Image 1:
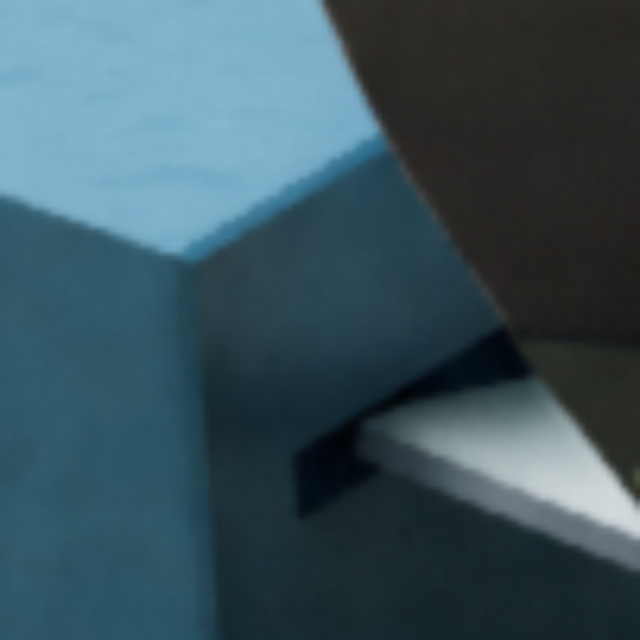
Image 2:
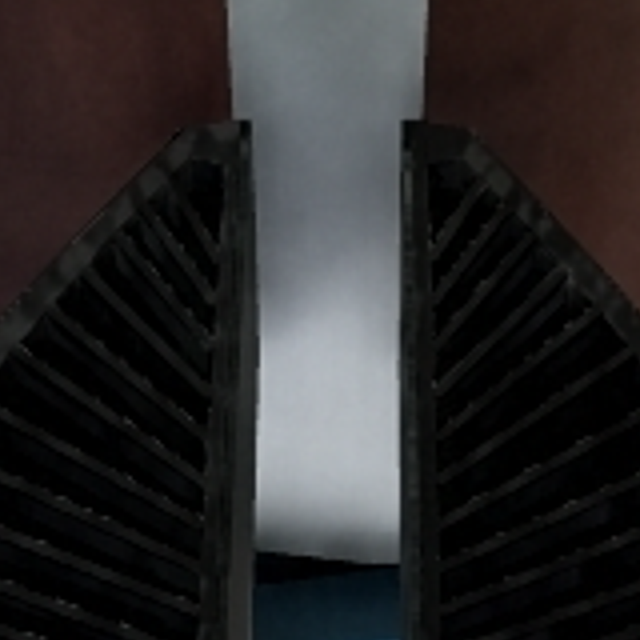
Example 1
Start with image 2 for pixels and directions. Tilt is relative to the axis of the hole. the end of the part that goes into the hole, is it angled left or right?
left
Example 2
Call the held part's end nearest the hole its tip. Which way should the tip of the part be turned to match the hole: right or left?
Right
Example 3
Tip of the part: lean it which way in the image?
Right
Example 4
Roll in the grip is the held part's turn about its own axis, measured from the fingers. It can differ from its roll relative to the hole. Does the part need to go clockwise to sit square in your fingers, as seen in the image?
No
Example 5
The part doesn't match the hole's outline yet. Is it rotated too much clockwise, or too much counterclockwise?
It's rotated too much clockwise.
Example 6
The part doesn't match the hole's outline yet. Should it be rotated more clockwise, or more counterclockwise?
It should be rotated more counterclockwise.
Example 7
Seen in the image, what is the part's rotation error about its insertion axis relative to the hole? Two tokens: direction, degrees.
clockwise 13
